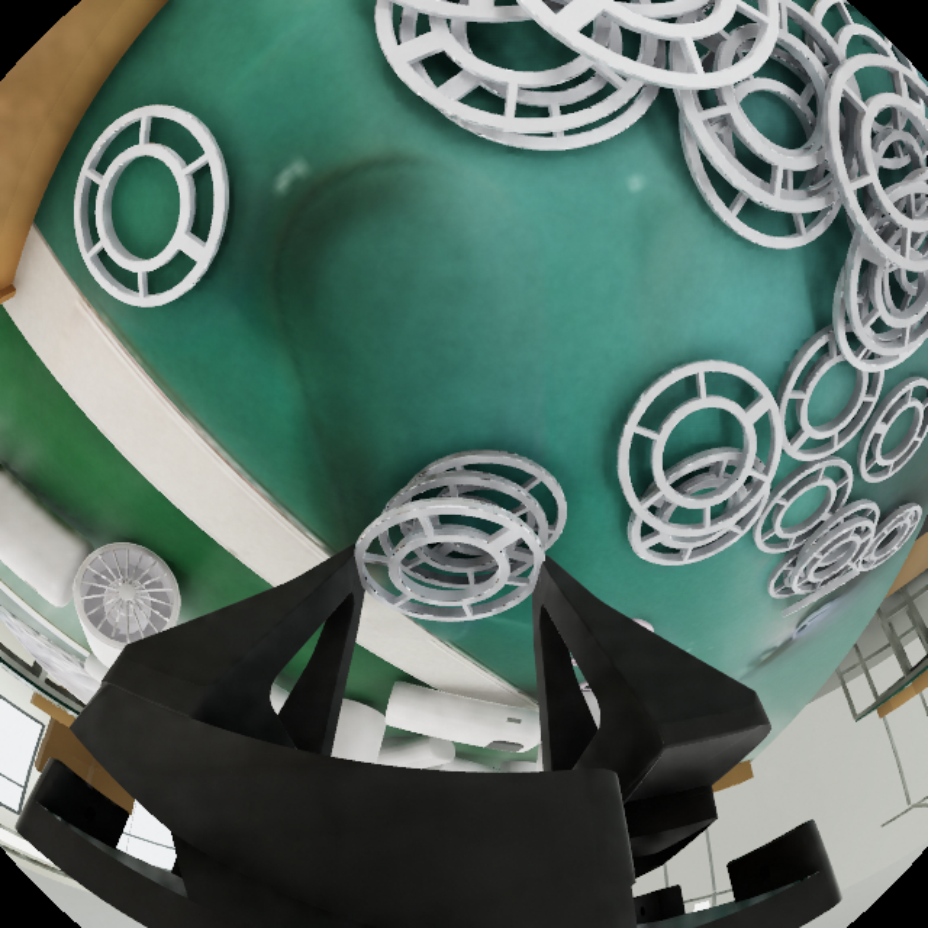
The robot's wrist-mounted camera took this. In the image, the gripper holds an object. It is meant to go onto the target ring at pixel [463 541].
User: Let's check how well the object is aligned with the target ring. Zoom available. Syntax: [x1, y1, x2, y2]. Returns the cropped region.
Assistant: [240, 360, 570, 690]
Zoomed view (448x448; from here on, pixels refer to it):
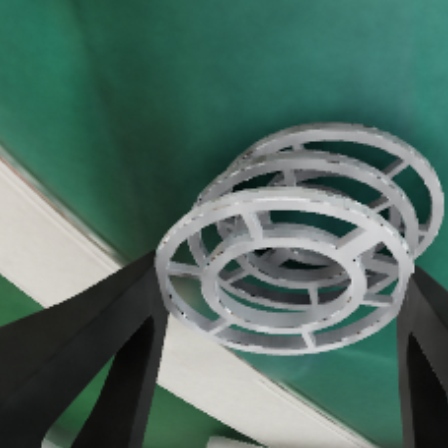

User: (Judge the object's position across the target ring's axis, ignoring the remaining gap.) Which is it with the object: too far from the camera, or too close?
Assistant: Too close to the camera, 5 mm.

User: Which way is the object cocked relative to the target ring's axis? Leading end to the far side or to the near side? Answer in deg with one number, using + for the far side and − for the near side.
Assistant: 0

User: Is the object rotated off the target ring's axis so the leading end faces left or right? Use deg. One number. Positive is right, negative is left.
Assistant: -1
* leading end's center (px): (283, 274)
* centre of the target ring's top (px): (302, 246)
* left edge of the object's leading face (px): (162, 271)
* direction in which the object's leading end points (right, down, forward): [-0.02, -0.63, 0.78]

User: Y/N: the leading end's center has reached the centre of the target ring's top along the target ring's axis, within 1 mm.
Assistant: no
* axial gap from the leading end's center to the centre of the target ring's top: 12 mm
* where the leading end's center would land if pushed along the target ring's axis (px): (285, 231)
